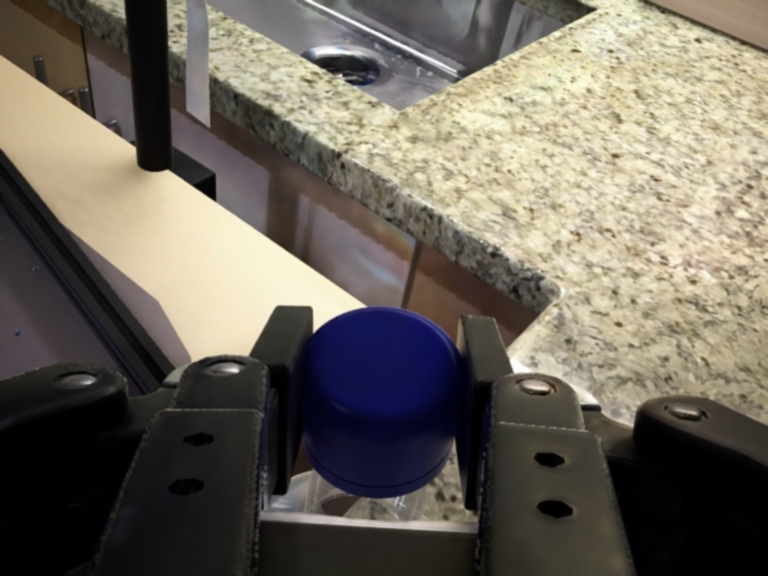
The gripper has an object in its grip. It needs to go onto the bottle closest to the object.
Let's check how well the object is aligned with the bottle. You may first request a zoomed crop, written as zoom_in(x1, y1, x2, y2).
zoom_in(210, 236, 550, 576)
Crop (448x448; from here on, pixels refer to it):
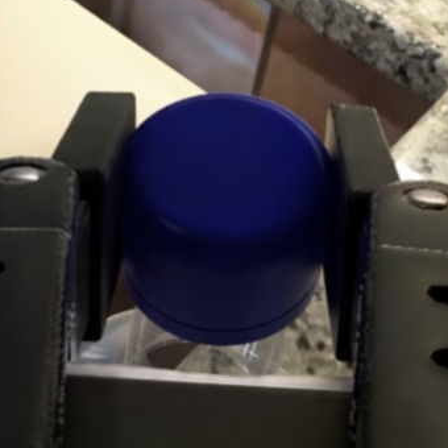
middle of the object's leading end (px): (221, 257)
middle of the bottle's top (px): (208, 333)
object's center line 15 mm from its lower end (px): (224, 194)
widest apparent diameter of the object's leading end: 199 px
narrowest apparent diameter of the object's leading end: 166 px
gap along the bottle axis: 17 mm
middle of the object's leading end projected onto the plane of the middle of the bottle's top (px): (206, 318)
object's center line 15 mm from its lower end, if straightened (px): (236, 195)

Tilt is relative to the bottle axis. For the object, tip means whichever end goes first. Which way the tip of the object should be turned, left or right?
It should be turned to the left.

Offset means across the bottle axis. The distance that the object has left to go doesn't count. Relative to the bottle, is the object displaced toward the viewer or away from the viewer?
Away from the viewer

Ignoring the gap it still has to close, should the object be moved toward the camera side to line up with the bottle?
Yes

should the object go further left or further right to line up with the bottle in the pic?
further right
